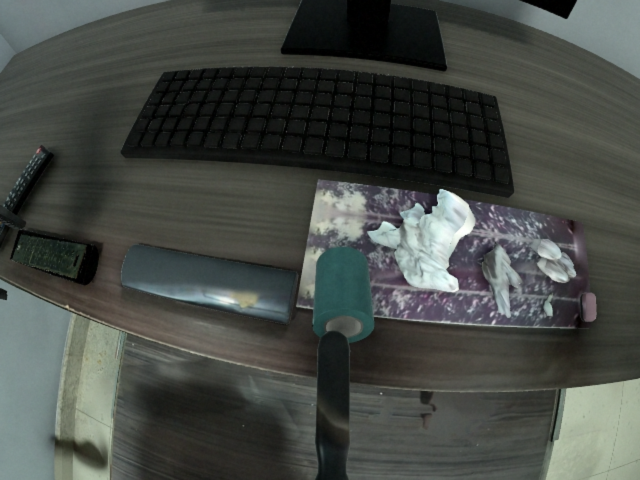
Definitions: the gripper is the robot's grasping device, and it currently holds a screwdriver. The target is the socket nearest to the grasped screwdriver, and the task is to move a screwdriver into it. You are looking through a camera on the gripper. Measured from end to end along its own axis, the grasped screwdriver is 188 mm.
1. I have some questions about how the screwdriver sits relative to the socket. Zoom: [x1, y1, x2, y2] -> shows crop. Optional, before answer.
[230, 270, 400, 440]
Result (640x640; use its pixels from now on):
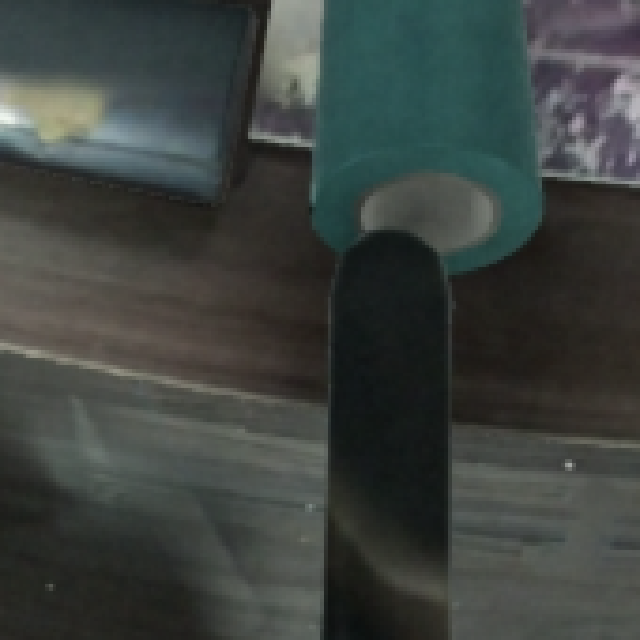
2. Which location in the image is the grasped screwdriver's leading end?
x=390, y=231
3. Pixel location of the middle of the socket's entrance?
x=427, y=216
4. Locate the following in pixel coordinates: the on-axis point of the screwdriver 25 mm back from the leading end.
x=389, y=389
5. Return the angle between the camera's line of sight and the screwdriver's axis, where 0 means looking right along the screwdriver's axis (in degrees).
71
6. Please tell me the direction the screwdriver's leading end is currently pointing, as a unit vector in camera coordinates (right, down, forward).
[0.02, -0.82, 0.58]
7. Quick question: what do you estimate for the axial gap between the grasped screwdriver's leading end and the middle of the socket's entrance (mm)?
3.2
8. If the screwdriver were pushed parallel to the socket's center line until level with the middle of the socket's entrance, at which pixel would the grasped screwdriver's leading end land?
x=391, y=215
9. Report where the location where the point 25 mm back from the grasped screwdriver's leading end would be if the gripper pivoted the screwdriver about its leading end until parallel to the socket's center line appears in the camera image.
x=389, y=374
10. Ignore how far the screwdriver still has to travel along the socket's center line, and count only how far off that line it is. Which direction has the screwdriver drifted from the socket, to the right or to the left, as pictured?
It has drifted to the left.
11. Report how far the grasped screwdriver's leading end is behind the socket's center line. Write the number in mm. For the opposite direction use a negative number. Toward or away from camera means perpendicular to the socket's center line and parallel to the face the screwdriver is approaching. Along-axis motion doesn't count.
-0.5
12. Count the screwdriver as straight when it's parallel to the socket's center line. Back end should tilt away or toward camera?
toward
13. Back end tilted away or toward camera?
away
